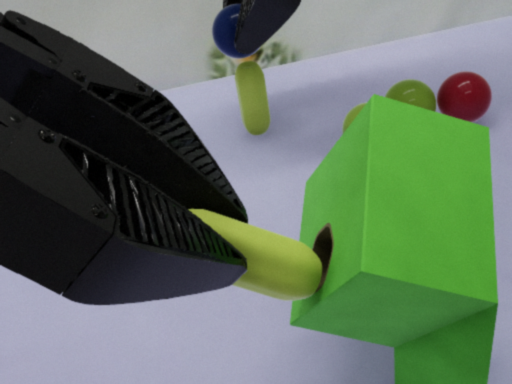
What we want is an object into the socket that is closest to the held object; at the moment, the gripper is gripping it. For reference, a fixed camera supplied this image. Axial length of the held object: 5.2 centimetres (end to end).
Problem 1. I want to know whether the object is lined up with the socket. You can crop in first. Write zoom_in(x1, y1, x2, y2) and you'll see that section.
zoom_in(220, 170, 420, 370)
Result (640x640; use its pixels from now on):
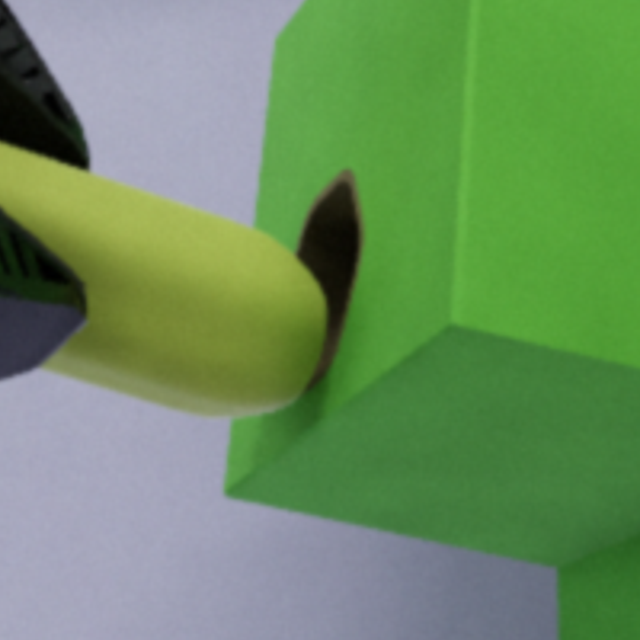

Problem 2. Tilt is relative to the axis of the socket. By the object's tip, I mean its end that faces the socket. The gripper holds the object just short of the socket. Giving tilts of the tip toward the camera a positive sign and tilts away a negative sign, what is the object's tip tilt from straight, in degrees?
-5.0°

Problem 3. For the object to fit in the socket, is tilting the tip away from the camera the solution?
No

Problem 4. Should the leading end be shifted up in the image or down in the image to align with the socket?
Up

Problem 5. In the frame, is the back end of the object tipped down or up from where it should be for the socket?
up

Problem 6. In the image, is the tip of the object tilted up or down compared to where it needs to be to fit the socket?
down

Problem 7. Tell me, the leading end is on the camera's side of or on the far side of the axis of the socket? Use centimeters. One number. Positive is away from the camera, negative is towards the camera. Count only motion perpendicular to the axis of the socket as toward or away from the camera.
-0.4
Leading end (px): [300, 346]
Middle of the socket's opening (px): [319, 284]
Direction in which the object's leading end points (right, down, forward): [0.91, 0.32, 0.25]
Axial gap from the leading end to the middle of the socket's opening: 0.2 cm
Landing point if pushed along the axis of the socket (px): [315, 350]
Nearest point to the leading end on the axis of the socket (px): [305, 280]
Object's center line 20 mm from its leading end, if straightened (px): [122, 305]
